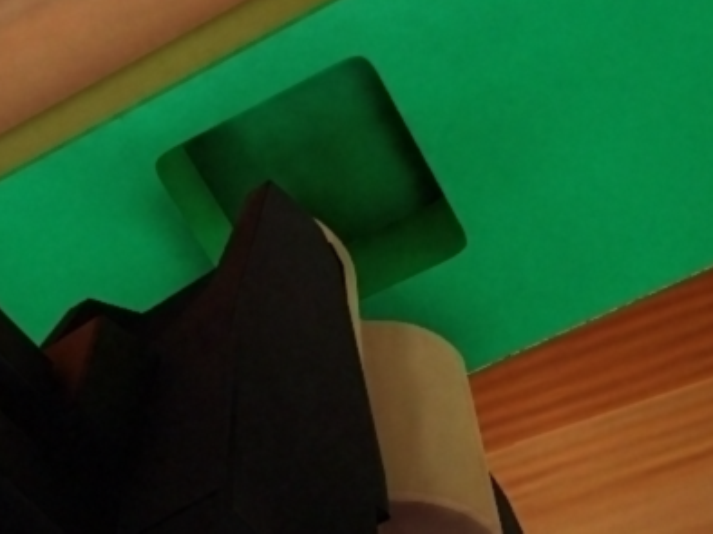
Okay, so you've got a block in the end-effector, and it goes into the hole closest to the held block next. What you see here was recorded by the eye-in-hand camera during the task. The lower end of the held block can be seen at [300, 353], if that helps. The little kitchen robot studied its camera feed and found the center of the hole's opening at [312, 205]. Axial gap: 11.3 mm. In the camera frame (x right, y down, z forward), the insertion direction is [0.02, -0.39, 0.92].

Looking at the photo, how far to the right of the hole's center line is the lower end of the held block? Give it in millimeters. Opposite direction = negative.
-2.0

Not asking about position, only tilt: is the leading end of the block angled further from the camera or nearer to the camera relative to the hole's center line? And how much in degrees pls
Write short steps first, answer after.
If it were straight, the block would be seen about 32° from end-on
It's seen about 36° from end-on
Its rear end leans 36 - 32 = 4° further from the camera, so its leading end points nearer to the camera
=> Nearer, 4 degrees

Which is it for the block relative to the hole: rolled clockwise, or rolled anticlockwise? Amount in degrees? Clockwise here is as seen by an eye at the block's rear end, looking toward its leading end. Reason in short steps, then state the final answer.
Across its leading end, its midline runs from [215, 416] to [393, 284]
Matched to the hole, that would run from [197, 397] to [409, 306]
So it's rolled about 14° anticlockwise
=> Anticlockwise, 14 degrees

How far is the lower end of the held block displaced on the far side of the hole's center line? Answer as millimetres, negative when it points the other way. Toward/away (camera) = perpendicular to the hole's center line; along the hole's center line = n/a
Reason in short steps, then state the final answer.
Leading end at [300, 353], hole at [312, 205]
Gap along the axis ≈ 11.3 mm
Pushed straight in, it lands at [299, 299]
Its miss has a component of 93.3 px further from the camera
Scale that way ≈ 8.08 px/mm
Offset = 93.3 / 8.08 = 11.5 mm
=> +11.5
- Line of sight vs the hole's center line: 24 degrees
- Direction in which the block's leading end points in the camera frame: [0.04, -0.45, 0.89]
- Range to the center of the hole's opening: 11.2 cm
